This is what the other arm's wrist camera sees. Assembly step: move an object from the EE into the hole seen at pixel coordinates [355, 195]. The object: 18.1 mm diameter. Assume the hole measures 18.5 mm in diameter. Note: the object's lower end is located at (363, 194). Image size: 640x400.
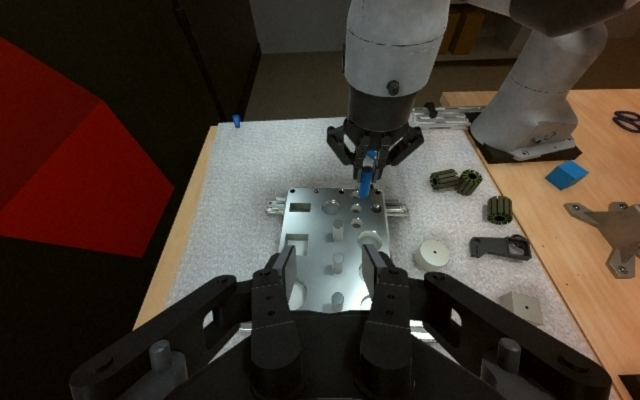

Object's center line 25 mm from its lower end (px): (364, 185)

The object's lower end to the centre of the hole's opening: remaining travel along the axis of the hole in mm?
Can't tell exactly from this far: probably 0 to 24 mm. A closer look would help.
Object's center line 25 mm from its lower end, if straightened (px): (364, 185)
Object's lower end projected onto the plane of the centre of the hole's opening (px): (362, 196)

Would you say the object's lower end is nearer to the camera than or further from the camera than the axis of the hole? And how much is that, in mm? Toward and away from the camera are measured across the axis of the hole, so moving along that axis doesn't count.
Hard to tell from this view: probably between 8.0 mm nearer and 2.0 mm further. A closer look or another angle would help.

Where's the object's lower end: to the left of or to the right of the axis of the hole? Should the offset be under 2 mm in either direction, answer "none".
Right
